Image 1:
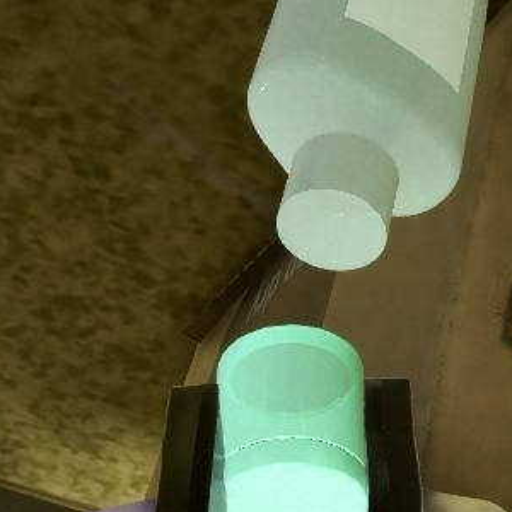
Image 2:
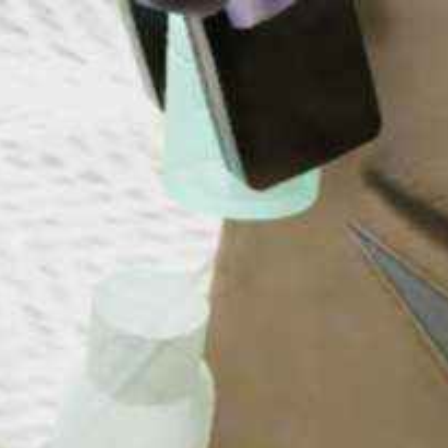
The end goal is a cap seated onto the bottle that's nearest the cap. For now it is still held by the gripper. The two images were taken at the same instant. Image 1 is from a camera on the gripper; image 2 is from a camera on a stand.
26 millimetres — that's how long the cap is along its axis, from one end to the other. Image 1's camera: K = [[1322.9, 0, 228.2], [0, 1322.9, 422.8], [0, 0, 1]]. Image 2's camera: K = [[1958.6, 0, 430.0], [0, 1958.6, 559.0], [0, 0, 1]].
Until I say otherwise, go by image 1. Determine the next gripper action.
Swing the cap's tail end 11 degrees left, pivoting on its leading end. Move the cap 0.8 mm right and 10.9 mm toward the camera. Then guide it straight on.
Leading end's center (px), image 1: (290, 371)
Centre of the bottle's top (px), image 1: (331, 230)
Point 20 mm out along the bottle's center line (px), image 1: (307, 324)
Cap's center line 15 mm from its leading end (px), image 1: (291, 450)
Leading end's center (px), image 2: (240, 189)
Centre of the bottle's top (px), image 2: (150, 302)
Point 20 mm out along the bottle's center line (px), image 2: (164, 190)
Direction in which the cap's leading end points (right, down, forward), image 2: [-0.11, 0.84, 0.54]
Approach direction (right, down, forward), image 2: [-0.20, 0.71, 0.67]
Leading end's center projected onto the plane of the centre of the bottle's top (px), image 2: (222, 304)
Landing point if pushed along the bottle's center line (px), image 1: (314, 275)
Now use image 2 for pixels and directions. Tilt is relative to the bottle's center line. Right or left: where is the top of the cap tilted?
left
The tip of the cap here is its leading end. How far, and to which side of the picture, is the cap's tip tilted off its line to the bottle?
5° to the right
